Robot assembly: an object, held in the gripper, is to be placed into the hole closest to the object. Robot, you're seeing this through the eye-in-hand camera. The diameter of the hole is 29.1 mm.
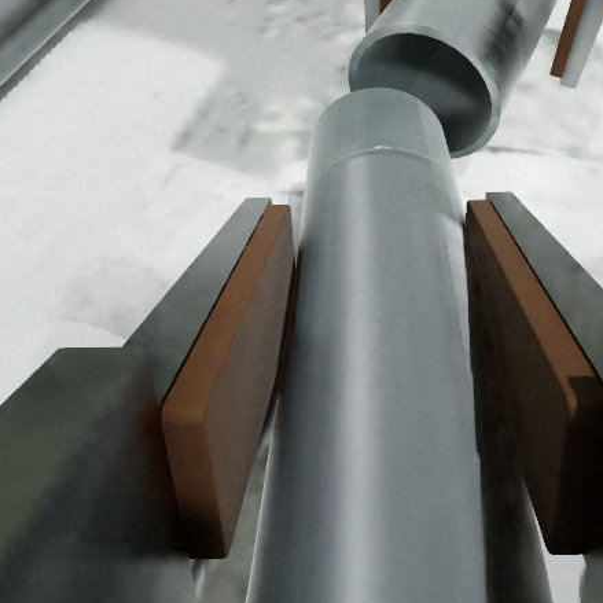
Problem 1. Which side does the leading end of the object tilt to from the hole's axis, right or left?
left
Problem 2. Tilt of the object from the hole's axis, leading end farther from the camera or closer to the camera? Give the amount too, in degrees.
24° farther
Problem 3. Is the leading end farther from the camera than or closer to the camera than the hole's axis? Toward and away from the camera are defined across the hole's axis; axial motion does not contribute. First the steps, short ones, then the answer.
Leading end at (377, 151), hole at (421, 97)
Gap along the axis ≈ 13.4 mm
Pushed straight in, it lands at (403, 108)
Its miss has a component of 18.8 px farther from the camera
Scale that way ≈ 3.51 px/mm
Offset = 18.8 / 3.51 = 5.4 mm
Final answer: farther
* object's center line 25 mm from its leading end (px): (379, 229)
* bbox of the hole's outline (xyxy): [357, 31, 492, 151]
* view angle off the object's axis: 31°
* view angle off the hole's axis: 44°
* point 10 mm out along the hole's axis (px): (402, 129)
